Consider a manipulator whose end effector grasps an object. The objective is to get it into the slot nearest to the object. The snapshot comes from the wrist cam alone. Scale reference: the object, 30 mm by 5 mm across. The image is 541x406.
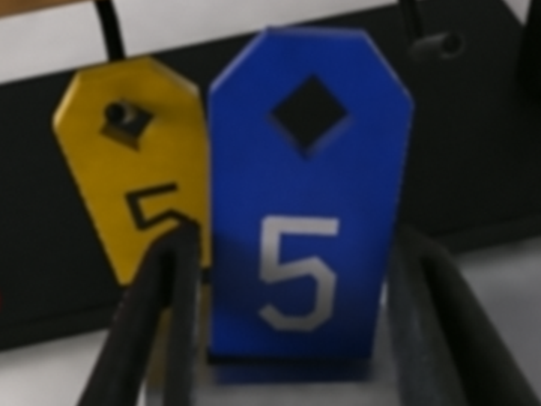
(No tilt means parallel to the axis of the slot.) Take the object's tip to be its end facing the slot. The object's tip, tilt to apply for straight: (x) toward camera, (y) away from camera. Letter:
x

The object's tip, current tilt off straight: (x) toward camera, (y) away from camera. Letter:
y

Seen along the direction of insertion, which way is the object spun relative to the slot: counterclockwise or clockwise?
It's spun clockwise.

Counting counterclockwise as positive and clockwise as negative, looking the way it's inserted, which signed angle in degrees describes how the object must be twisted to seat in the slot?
5°
